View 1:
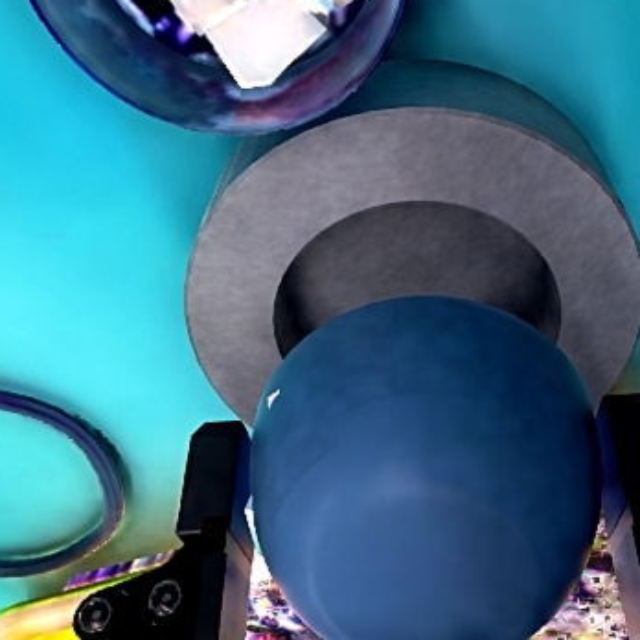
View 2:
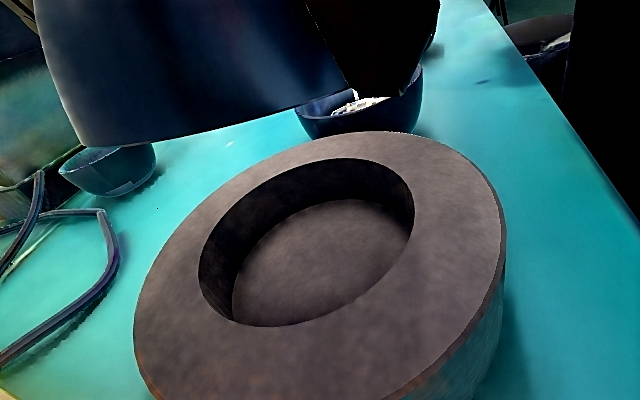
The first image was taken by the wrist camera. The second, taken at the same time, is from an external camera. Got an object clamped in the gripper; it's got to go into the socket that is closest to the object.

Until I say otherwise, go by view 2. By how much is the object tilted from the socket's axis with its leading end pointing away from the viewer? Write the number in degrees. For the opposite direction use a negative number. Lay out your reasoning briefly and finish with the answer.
Leading end at (242, 96)
10 mm back along its center line: (227, 46)
If it were straight, that would be at (219, 49)
The difference has a component of 0.6 px away from the viewer
At about 0.49 px/mm, that's 0.6 / 0.49 = 1.2 mm
Its tail end leans asin(1.2 / 10) = 7° that way, so its leading end points toward the viewer
Answer: -7

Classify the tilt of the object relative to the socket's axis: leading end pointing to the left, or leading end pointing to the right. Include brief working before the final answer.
Leading end at (242, 96)
10 mm back along its center line: (227, 46)
If it were straight, that would be at (219, 49)
The difference has a component of 8.0 px to the right
At about 4.96 px/mm, that's 8.0 / 4.96 = 1.6 mm
Its tail end leans asin(1.6 / 10) = 9° that way, so its leading end points to the left
Answer: Left
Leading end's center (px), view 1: (425, 450)
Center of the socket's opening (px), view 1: (418, 328)
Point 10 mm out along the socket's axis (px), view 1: (420, 357)
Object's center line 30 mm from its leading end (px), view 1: (430, 571)
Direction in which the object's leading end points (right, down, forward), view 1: [-0.03, -0.42, 0.91]
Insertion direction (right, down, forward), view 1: [-0.05, -0.59, 0.80]
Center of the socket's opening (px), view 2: (300, 221)
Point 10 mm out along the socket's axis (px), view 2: (287, 195)
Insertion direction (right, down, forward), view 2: [0.32, 0.75, 0.58]
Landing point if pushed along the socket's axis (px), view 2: (303, 218)
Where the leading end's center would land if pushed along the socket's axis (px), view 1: (419, 323)
